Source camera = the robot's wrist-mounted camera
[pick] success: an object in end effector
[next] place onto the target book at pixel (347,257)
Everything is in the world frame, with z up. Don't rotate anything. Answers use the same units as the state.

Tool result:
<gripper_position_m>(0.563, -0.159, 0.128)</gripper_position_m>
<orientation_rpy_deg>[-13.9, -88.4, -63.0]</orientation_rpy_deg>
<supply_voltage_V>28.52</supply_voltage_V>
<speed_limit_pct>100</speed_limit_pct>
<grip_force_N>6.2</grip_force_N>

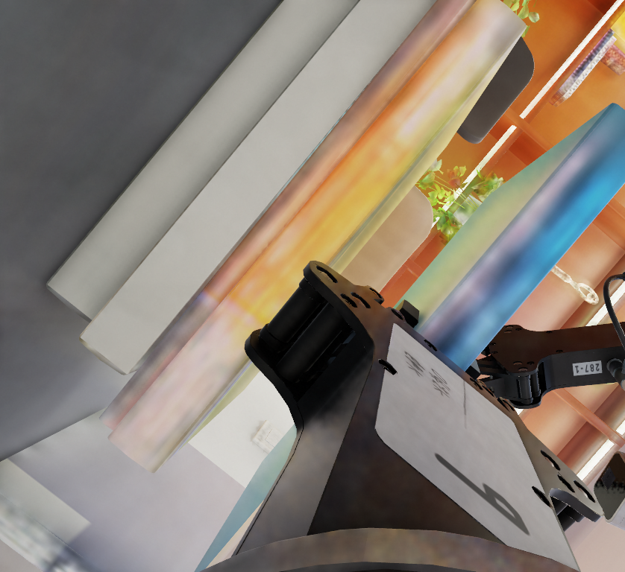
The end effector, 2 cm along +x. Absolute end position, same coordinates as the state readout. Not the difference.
(0.583, -0.159, 0.128)
